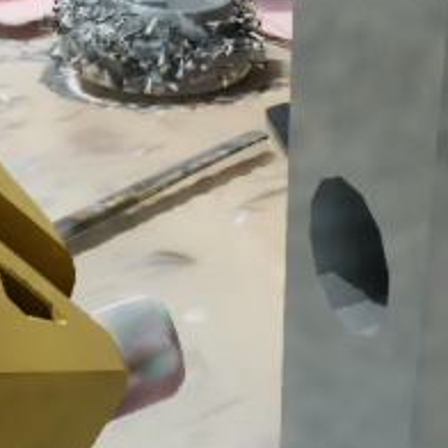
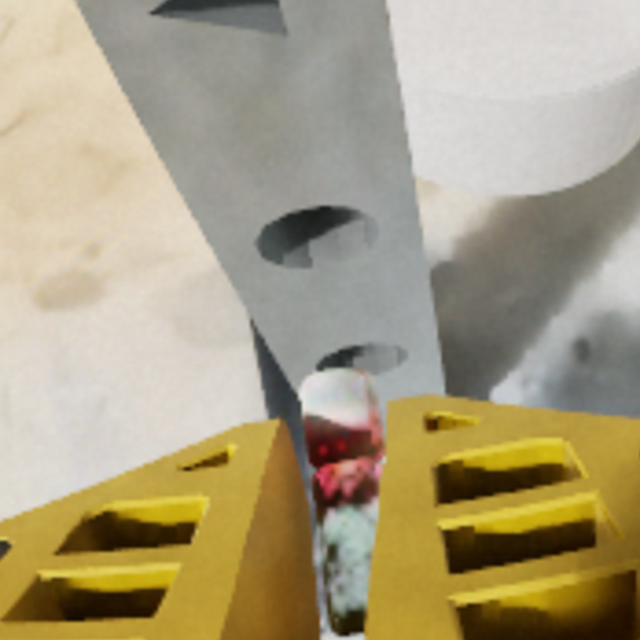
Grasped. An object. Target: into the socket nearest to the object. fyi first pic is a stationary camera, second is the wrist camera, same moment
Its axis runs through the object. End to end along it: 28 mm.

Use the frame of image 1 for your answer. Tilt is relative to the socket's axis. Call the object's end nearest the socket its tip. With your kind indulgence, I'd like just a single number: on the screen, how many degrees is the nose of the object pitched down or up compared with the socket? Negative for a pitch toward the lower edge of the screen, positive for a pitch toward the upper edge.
+3°

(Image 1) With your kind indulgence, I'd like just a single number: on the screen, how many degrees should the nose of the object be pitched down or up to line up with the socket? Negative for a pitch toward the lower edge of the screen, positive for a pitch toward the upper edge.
-3°

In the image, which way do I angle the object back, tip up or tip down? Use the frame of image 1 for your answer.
Tip down

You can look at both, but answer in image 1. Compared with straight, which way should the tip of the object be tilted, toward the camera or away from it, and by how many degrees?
Away from the camera, 4°

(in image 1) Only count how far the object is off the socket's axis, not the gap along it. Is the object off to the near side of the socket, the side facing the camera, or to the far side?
far

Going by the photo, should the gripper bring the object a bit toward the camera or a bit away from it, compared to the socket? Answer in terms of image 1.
A bit toward the camera, 3 mm.

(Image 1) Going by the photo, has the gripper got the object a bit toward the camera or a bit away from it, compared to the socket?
A bit away from the camera, 3 mm.

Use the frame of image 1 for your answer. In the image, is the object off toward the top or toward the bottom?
Bottom
